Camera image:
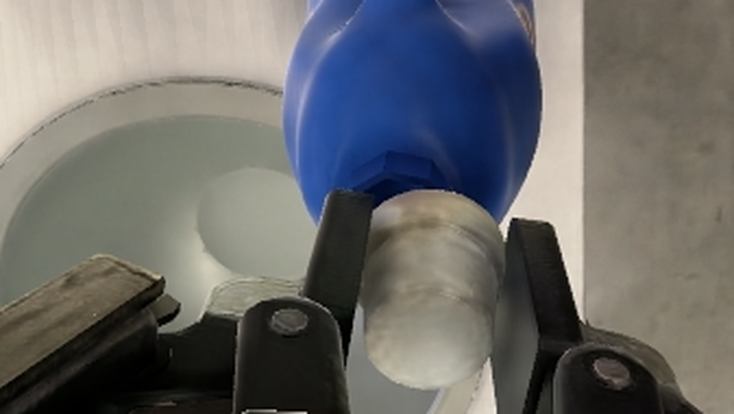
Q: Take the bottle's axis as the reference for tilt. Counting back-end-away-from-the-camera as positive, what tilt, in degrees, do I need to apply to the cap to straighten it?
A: -2 degrees
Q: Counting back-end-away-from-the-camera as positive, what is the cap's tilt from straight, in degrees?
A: 2 degrees
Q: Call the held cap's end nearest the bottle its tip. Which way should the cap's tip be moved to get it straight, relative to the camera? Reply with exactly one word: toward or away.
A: away
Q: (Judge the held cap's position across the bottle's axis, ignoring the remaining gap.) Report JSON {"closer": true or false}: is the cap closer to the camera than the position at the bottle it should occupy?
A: {"closer": false}
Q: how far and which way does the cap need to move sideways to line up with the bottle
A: 6 mm left
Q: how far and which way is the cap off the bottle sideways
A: 6 mm right
